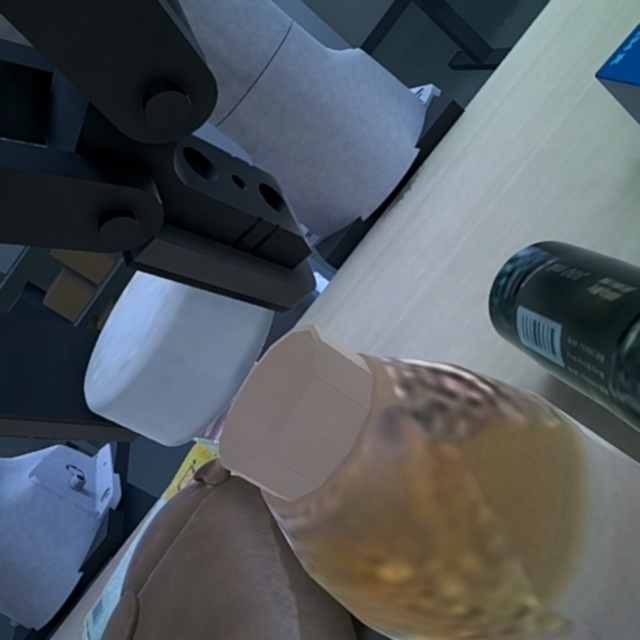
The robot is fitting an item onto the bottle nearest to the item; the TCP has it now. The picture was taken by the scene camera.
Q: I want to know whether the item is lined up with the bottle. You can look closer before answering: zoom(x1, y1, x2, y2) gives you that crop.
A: zoom(110, 190, 420, 500)
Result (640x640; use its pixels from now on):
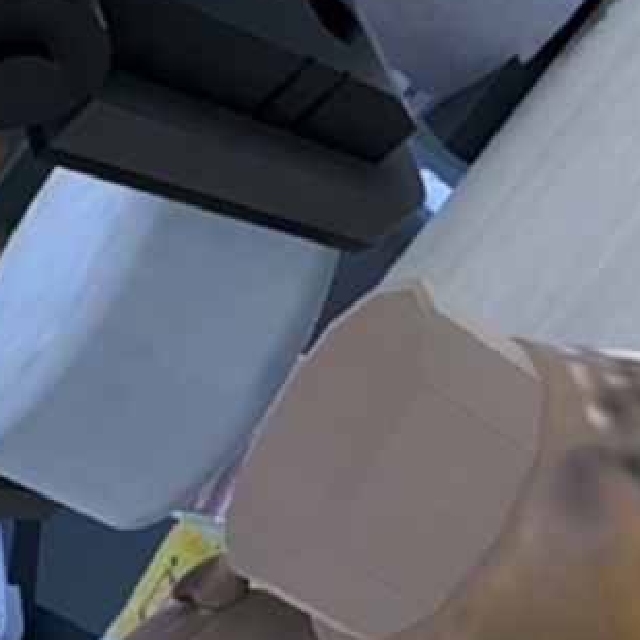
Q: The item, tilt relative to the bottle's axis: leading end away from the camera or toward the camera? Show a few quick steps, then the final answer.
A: Leading end at (217, 336)
10 mm back along its center line: (126, 284)
If it were straight, that would be at (127, 278)
The difference has a component of 1.9 px toward the camera
At about 2.43 px/mm, that's 1.9 / 2.43 = 0.8 mm
Its rear end leans asin(0.8 / 10) = 5° that way, so its leading end points away from the camera
Final answer: away
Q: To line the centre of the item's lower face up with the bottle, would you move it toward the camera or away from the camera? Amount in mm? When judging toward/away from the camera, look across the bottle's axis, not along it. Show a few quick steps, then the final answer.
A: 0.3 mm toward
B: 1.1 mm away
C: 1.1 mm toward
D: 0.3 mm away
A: Leading end at (217, 336), bottle at (323, 420)
Gap along the axis ≈ 13.8 mm
Pushed straight on, it lands at (335, 410)
Its miss has a component of 4.3 px toward the camera
Scale that way ≈ 3.84 px/mm
Offset = 4.3 / 3.84 = 1.1 mm
Final answer: B
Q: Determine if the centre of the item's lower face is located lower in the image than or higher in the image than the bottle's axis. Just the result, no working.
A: higher
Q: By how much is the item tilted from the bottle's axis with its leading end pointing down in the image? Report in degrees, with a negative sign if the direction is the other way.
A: -3
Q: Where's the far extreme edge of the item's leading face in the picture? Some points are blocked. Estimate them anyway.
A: (160, 301)
